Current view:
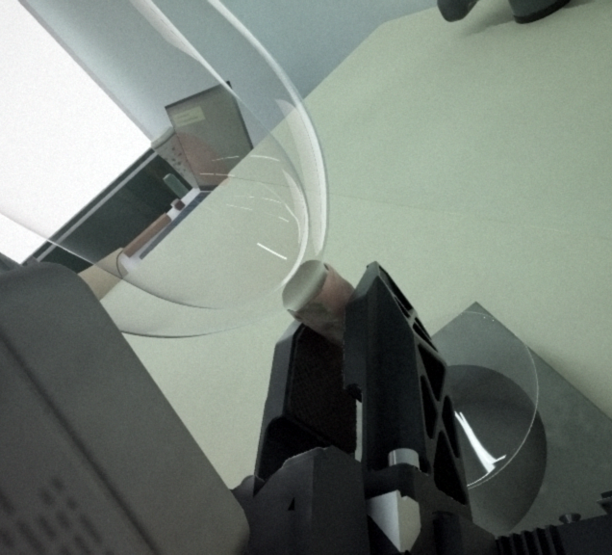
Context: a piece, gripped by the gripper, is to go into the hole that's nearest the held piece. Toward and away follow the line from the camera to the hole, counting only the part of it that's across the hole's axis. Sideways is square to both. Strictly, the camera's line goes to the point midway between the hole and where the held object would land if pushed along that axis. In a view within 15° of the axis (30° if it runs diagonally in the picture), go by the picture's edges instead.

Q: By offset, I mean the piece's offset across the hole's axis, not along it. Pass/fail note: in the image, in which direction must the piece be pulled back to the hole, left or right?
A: Left

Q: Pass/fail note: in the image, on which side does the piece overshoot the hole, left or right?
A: Right

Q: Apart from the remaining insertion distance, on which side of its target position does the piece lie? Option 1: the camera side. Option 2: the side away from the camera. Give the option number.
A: 2

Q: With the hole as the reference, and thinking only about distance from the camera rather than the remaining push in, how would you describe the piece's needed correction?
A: Closer to the camera

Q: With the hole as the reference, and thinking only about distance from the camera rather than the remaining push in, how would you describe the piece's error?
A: Further from the camera than the target

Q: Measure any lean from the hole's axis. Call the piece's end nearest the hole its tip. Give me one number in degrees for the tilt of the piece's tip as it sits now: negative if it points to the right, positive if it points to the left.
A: -8°
